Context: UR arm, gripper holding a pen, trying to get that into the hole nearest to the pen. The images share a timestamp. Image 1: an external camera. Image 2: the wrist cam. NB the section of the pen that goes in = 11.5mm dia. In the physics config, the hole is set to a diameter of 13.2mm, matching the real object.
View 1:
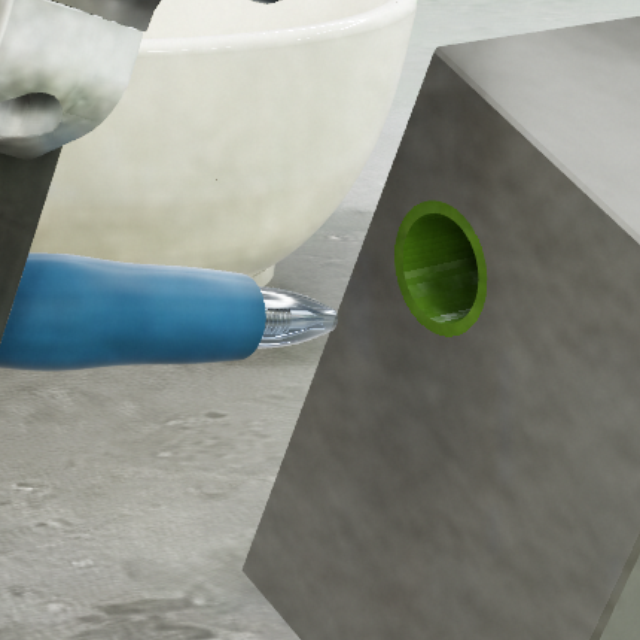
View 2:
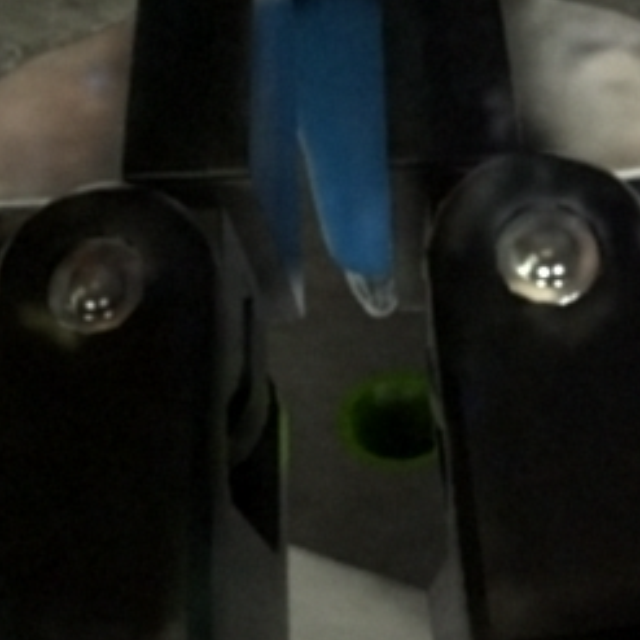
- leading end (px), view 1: [329, 318]
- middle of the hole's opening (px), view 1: [440, 268]
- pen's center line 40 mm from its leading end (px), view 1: [36, 311]
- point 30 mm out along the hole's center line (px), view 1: [239, 314]
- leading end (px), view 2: [381, 307]
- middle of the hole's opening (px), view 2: [401, 418]
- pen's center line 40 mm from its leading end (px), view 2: [351, 63]
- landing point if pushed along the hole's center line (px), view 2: [393, 404]
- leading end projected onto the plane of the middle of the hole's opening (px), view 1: [444, 291]
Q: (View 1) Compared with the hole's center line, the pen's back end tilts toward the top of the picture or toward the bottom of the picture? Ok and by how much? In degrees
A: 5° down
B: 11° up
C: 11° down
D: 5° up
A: B
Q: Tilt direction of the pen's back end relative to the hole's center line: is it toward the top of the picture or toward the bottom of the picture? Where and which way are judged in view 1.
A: up
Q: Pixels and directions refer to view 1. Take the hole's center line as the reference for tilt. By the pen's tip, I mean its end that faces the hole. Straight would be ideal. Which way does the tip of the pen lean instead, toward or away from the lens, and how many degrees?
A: Away from the lens, 4°
